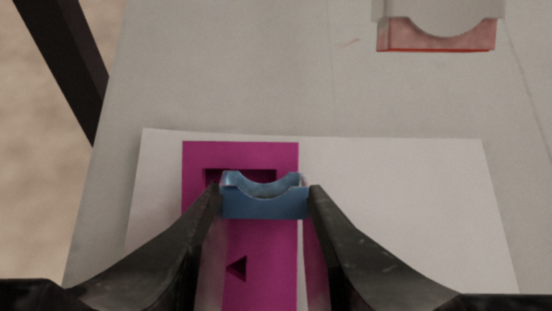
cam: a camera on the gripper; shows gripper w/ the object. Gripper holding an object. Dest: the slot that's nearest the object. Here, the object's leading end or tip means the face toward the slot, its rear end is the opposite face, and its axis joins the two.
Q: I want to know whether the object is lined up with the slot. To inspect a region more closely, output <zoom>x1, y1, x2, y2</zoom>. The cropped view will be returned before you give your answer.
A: <zoom>150, 80, 380, 310</zoom>
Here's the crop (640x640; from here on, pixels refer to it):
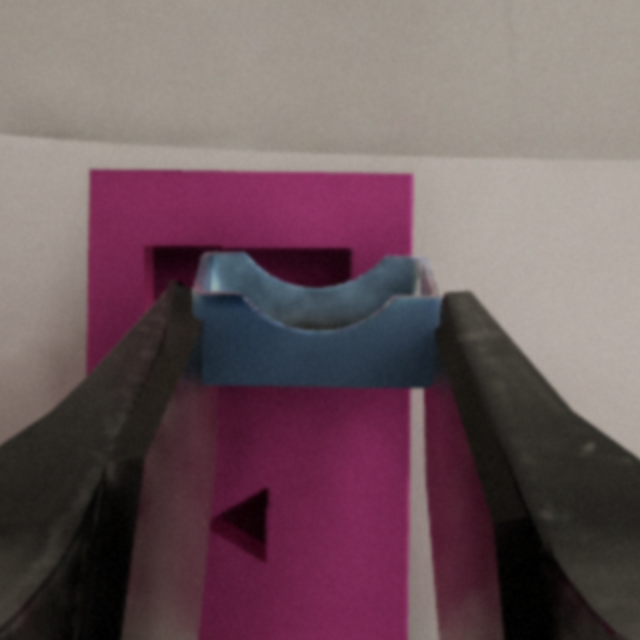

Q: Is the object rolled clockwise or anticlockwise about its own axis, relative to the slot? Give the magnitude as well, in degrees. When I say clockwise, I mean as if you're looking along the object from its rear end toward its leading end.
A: clockwise, 0.6 deg

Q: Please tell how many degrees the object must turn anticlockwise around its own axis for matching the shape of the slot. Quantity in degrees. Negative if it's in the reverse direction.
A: 0.6

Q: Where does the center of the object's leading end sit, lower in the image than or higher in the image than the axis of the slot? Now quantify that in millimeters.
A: 0 mm

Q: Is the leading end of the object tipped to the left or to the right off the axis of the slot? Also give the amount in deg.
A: left, 0.7 deg

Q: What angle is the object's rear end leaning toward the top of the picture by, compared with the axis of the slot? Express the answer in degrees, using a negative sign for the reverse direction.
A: -13.8
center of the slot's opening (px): (248, 291)
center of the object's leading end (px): (314, 296)
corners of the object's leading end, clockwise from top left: (202, 251), (427, 255), (424, 340), (201, 336)
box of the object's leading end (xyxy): [201, 251, 427, 340]
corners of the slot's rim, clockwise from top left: (144, 246), (353, 248), (351, 336), (142, 333)
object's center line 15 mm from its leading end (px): (316, 341)
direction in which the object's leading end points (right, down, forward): [-0.04, -0.22, 0.97]

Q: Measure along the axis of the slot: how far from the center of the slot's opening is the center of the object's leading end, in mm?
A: Can't tell exactly from nearly end-on: roughly 3 to 21 mm. A look from the side would help.
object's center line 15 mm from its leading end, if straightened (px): (314, 303)
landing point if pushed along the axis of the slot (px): (314, 289)
